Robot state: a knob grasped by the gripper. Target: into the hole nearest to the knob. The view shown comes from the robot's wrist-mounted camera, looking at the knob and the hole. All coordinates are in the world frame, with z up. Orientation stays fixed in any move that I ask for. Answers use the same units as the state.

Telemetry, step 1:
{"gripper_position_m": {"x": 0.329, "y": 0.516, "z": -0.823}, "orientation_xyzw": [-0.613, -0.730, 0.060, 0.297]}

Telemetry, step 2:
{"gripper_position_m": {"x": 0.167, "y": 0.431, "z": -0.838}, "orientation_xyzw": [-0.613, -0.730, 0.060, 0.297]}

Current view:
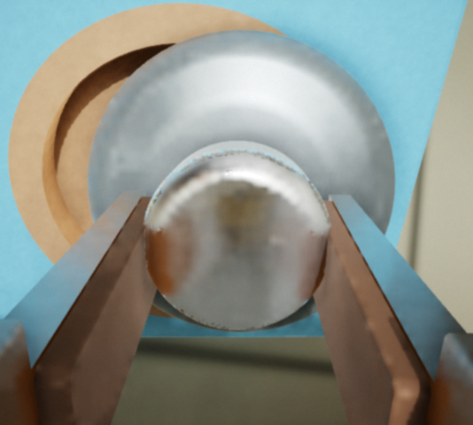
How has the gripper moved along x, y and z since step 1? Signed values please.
{"x": -0.162, "y": -0.085, "z": -0.015}
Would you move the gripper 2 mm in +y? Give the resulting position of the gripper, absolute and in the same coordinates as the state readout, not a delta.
{"x": 0.167, "y": 0.433, "z": -0.838}
